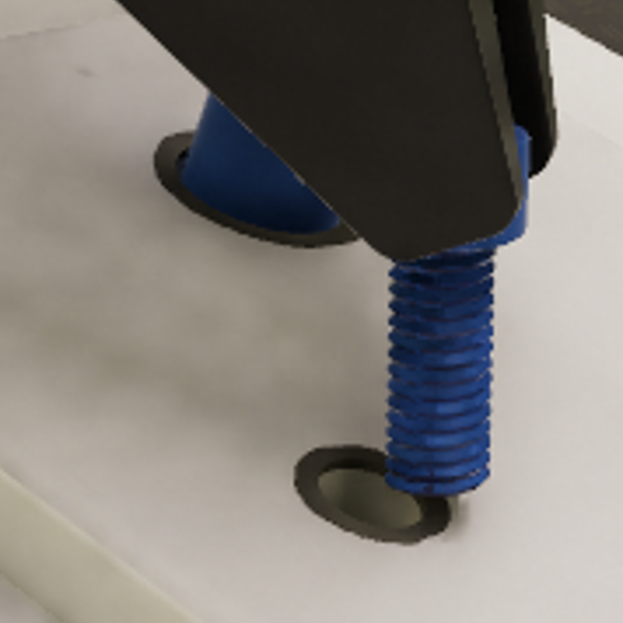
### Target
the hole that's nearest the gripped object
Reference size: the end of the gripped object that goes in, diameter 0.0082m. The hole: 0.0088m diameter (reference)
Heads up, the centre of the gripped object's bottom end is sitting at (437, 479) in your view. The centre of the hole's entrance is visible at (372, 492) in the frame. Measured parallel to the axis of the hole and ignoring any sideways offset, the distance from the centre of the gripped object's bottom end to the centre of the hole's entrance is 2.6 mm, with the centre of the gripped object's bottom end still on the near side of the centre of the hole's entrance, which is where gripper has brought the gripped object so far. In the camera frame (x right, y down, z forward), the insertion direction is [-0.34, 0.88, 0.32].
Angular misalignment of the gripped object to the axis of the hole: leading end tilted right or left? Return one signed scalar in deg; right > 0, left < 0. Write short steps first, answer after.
Leading end at (437, 479)
10 mm back along its center line: (440, 356)
If it were straight, that would be at (479, 373)
The difference has a component of 42.2 px left
At about 12.93 px/mm, that's 42.2 / 12.93 = 3.3 mm
Its top leans asin(3.3 / 10) = 19° that way, so its leading end points right
=> 19

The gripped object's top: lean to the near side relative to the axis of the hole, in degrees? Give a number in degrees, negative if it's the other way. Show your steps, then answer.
If it were straight, the gripped object would be seen about 60° from end-on
It's seen about 69° from end-on
Its top leans 69 - 60 = 9° to the far side, so its leading end points to the near side
=> -9

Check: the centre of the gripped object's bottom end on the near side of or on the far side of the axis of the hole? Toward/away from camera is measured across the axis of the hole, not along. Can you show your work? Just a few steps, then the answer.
Leading end at (437, 479), hole at (372, 492)
Gap along the axis ≈ 2.6 mm
Pushed straight in, it lands at (426, 506)
Its miss has a component of 7.1 px to the far side
Scale that way ≈ 6.76 px/mm
Offset = 7.1 / 6.76 = 1.1 mm
=> Far side

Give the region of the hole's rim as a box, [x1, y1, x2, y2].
[318, 459, 425, 527]

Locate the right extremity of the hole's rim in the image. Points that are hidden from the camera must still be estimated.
(424, 513)

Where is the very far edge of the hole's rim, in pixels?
(383, 465)

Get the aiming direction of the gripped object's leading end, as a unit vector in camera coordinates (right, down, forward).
[-0.03, 0.99, 0.16]

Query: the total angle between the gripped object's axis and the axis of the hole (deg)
21 deg
